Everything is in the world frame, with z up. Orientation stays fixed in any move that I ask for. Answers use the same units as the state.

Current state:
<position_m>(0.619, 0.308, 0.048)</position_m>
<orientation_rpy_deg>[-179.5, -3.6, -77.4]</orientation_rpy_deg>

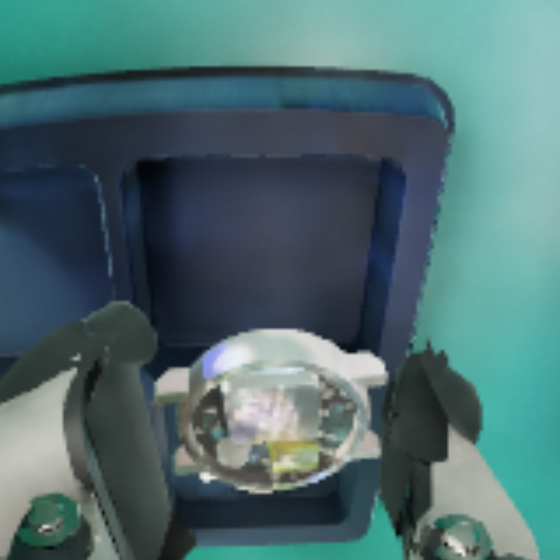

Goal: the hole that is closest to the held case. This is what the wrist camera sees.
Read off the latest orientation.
[-179.5, -3.6, -77.4]
